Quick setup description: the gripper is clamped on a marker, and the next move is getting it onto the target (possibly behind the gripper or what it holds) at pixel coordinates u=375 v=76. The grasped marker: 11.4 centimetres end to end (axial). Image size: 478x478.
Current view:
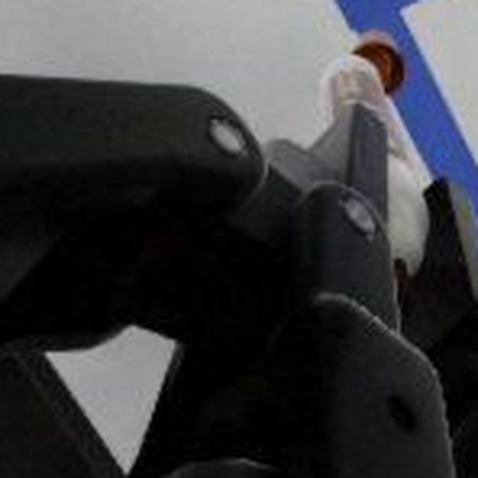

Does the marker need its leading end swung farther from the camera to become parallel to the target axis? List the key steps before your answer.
Leading end at (349, 84)
10 mm back along its center line: (351, 93)
If it were straight, that would be at (348, 96)
The difference has a component of 2.9 px closer to the camera
At about 3.34 px/mm, that's 2.9 / 3.34 = 0.9 mm
Its rear end leans asin(0.9 / 10) = 5° that way, so its leading end points farther from the camera
Answer: No
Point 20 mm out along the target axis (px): (375, 100)
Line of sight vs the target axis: 19°
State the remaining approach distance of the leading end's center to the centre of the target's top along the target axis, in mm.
Unclear from this far: roughly 0 to 14 mm. A closer look would help.
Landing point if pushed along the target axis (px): (350, 77)
